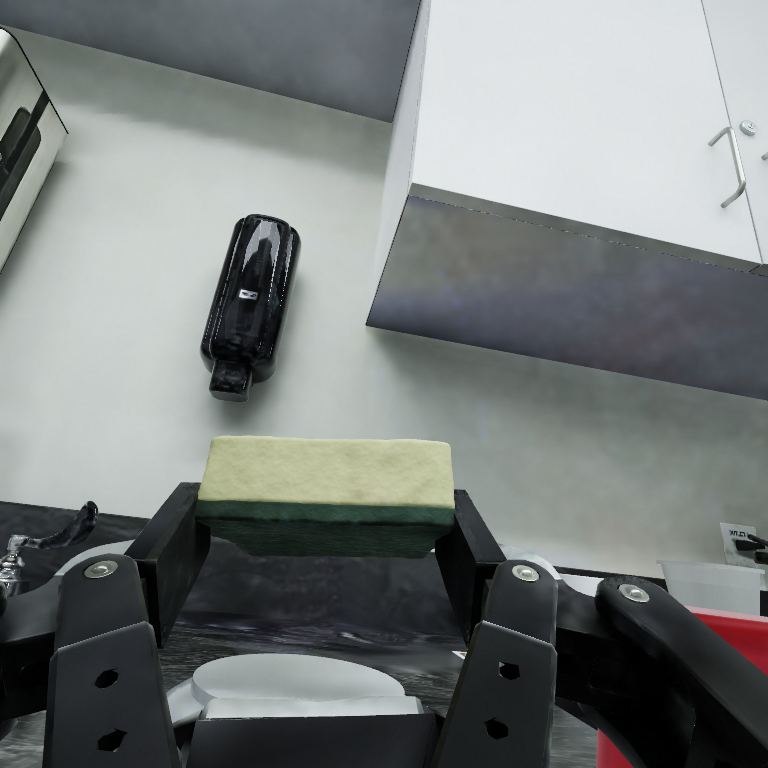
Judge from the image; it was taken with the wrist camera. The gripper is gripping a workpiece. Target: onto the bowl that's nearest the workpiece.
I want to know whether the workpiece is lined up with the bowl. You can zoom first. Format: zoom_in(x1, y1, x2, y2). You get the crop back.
zoom_in(50, 298, 520, 768)
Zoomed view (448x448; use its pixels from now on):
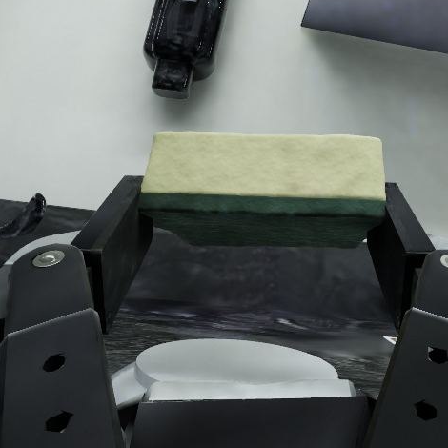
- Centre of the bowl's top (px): (240, 362)
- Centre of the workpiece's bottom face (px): (266, 237)
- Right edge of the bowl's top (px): (338, 371)
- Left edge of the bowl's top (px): (138, 353)
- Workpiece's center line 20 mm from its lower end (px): (270, 179)
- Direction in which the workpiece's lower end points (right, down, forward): [-0.02, 0.89, -0.45]
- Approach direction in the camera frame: [-0.11, 0.93, -0.35]
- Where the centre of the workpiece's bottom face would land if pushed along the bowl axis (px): (247, 367)
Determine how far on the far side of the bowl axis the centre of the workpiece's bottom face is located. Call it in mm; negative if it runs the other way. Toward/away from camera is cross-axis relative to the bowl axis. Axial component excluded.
-4
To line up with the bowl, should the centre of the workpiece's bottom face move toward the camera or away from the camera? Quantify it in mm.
Away, 4 mm
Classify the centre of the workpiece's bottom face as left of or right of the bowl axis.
Right
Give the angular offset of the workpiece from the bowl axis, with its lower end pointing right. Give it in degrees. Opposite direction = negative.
4
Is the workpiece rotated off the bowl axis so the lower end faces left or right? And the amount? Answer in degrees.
Right, 4 degrees
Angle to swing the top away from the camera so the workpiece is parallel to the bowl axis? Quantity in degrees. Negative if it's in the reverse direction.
-7
